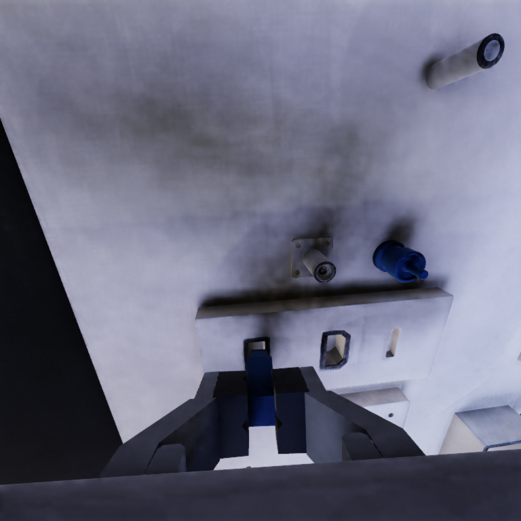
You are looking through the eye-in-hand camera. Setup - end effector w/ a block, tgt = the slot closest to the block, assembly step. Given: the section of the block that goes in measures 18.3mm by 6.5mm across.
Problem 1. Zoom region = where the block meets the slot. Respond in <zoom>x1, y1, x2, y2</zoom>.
<zoom>180, 320, 370, 510</zoom>
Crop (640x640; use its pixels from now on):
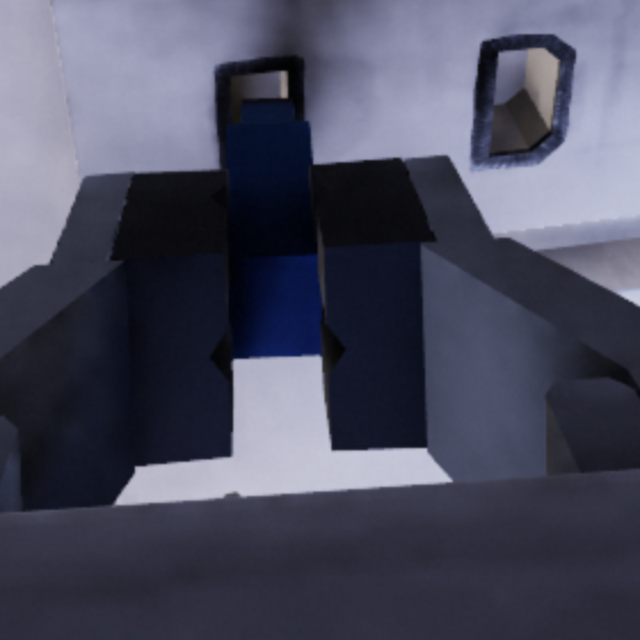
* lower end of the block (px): [268, 169]
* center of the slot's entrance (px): [261, 130]
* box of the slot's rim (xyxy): [229, 69, 291, 187]
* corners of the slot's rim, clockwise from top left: [229, 75], [288, 69], [291, 181], [236, 187]
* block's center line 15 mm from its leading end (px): [271, 237]
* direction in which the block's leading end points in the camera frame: [-0.02, -0.02, 1.00]
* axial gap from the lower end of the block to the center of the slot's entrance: 6.8 mm
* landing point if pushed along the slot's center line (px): [263, 129]
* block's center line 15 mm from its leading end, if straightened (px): [283, 277]
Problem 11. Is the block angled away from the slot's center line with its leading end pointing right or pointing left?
right
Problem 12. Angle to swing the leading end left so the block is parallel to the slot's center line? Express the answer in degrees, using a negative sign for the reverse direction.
+3
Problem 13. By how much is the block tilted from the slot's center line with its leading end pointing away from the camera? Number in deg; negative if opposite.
+20
